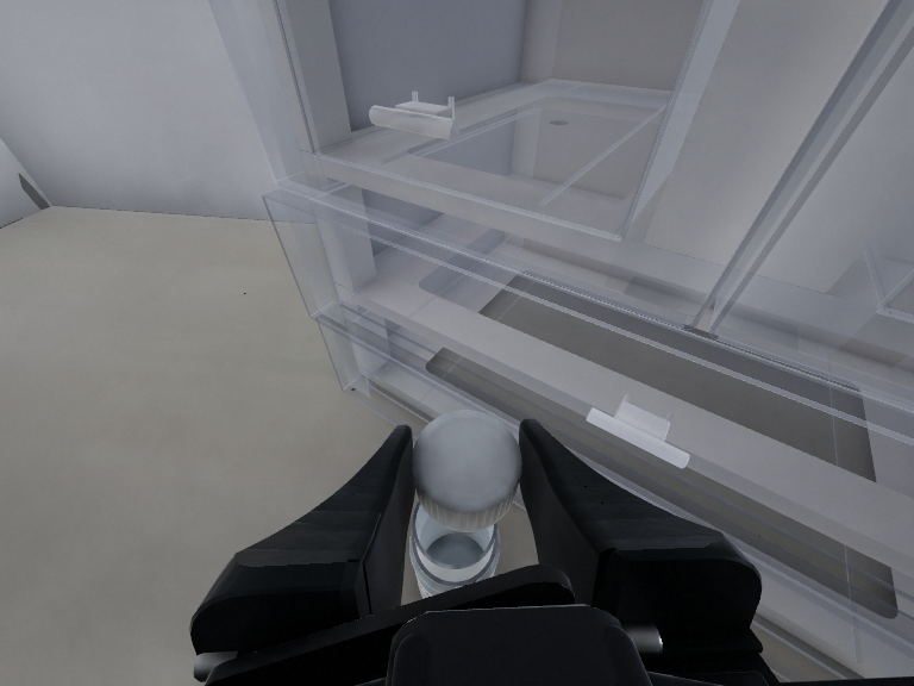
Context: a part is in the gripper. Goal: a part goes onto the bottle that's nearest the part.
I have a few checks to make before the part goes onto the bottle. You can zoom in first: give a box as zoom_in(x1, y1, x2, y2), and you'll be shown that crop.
zoom_in(310, 370, 560, 620)
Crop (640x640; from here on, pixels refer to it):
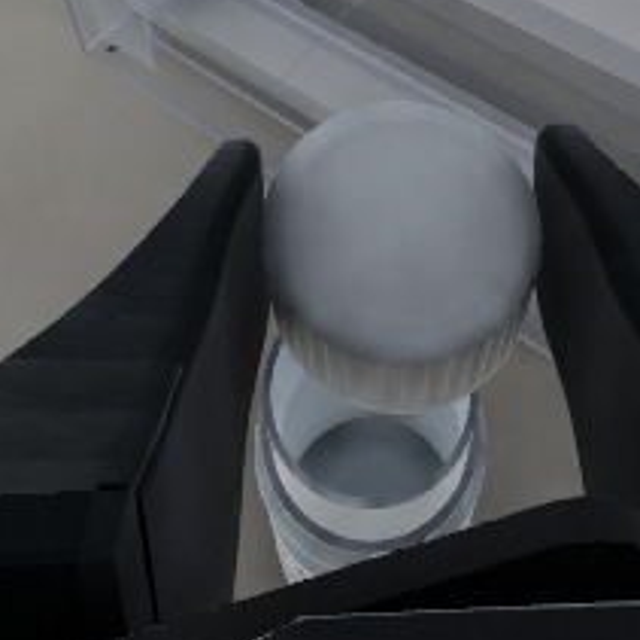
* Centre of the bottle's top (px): (370, 384)
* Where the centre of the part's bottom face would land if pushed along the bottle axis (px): (396, 317)
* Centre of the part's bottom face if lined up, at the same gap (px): (370, 348)
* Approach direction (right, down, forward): [-0.01, 0.72, 0.69]
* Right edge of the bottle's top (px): (479, 388)
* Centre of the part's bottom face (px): (398, 278)
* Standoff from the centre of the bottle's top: 13 mm
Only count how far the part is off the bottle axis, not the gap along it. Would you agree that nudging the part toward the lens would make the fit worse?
No
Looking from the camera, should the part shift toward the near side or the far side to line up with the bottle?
Near side
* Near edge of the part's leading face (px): (396, 416)
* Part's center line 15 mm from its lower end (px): (400, 227)
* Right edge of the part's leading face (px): (525, 283)
